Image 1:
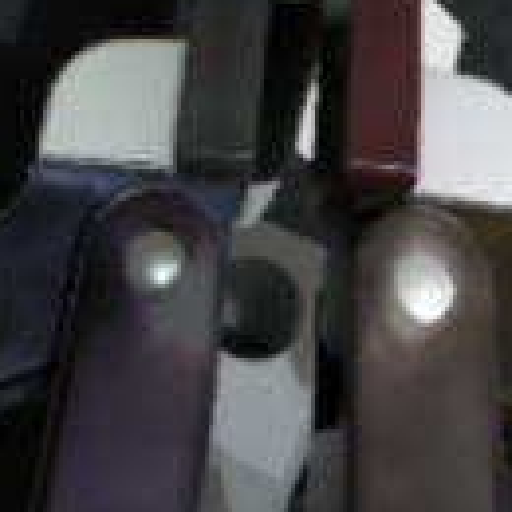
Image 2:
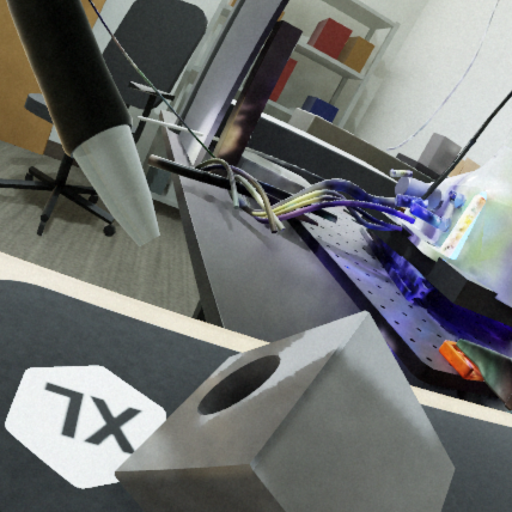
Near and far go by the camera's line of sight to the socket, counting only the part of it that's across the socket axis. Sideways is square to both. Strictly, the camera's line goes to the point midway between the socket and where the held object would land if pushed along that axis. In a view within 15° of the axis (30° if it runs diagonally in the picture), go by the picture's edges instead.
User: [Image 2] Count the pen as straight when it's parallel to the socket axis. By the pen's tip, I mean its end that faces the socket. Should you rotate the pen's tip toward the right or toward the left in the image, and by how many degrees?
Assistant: Toward the right, 4°

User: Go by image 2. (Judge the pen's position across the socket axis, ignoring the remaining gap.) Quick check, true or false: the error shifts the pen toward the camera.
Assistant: True

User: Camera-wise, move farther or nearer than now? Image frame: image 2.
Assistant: Farther

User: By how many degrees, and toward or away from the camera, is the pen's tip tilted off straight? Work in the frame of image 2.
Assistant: 3 degrees, away from the camera.
